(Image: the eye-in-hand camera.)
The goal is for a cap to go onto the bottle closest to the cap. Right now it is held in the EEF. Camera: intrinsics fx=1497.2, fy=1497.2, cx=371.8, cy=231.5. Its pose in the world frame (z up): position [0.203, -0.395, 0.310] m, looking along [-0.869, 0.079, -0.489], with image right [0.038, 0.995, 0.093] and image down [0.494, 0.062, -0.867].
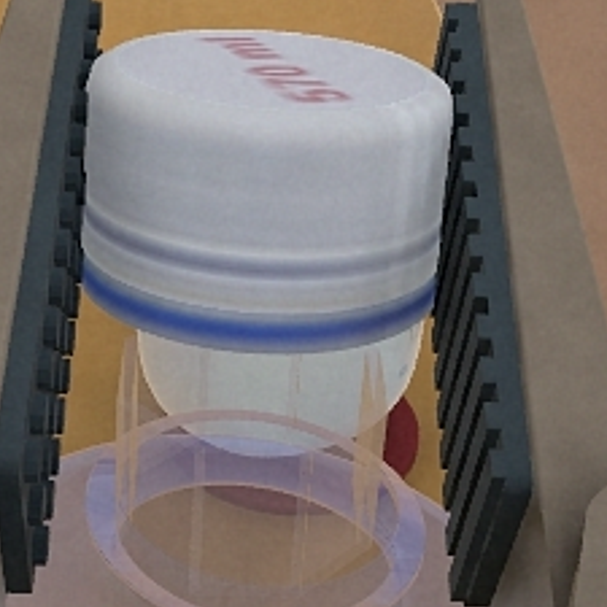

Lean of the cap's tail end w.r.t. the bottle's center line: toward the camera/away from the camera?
away
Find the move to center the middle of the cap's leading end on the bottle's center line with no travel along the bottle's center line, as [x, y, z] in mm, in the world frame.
[-2.0, -0.1, 0.0]
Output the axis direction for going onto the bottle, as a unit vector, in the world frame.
[0.00, 0.00, -1.00]
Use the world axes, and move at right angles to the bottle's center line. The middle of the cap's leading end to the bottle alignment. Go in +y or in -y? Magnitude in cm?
0.01 cm -y
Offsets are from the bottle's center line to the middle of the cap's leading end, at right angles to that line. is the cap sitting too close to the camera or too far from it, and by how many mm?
too close to the camera, 2.0 mm
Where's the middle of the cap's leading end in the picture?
(259, 280)
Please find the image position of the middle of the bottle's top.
(252, 373)
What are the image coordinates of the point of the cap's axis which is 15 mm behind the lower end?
(269, 129)
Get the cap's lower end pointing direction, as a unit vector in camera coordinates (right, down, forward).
[-0.09, 0.94, 0.34]
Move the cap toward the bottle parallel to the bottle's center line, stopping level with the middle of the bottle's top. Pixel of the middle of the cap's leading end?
(252, 385)
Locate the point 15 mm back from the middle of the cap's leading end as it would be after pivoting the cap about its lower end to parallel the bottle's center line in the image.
(268, 139)
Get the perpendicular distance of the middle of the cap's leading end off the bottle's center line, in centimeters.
0.20
